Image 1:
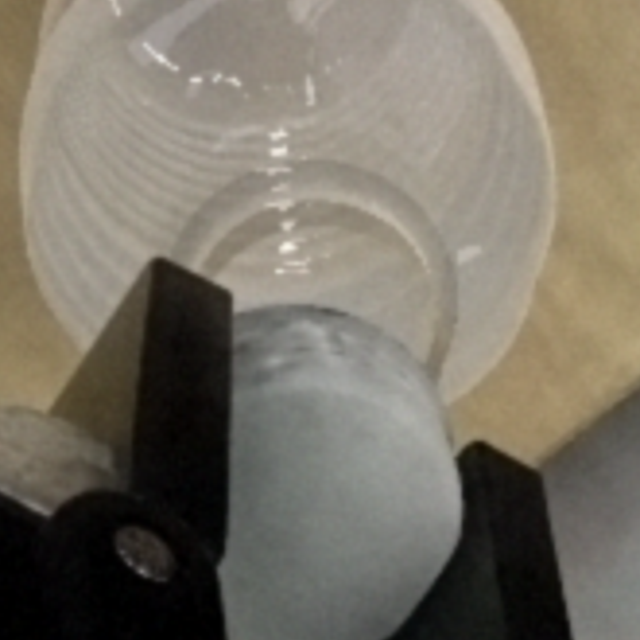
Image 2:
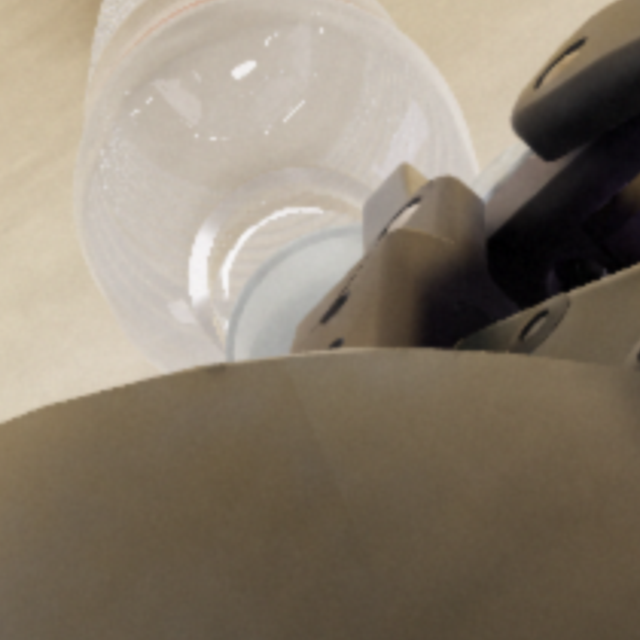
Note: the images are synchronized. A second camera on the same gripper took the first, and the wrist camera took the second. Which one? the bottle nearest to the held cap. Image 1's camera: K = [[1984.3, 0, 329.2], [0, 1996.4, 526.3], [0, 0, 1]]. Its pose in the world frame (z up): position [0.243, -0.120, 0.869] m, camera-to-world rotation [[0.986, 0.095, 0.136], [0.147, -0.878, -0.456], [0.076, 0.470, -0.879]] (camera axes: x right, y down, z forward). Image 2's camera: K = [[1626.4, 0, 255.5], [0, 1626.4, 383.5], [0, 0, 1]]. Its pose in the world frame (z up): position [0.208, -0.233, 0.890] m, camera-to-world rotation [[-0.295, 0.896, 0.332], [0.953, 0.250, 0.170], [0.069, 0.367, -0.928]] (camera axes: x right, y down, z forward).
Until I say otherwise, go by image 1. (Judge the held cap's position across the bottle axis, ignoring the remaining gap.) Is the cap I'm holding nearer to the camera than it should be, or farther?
It's nearer than it should be.
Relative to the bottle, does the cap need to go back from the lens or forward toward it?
Back from the lens, 2.0 mm.
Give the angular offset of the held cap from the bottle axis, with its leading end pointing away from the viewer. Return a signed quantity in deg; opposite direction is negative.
+1
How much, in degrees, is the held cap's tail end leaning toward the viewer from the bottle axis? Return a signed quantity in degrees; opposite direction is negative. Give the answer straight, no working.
+1
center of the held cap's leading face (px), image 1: (285, 464)
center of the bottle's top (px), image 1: (311, 321)
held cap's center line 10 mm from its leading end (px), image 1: (298, 516)
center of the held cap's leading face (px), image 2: (351, 342)
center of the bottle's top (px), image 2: (303, 284)
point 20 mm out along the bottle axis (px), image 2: (319, 335)
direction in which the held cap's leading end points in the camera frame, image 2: [-0.09, -0.42, 0.90]
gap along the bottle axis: 34.9 mm
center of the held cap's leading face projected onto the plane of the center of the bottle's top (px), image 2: (319, 252)
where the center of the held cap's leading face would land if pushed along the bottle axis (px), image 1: (265, 309)
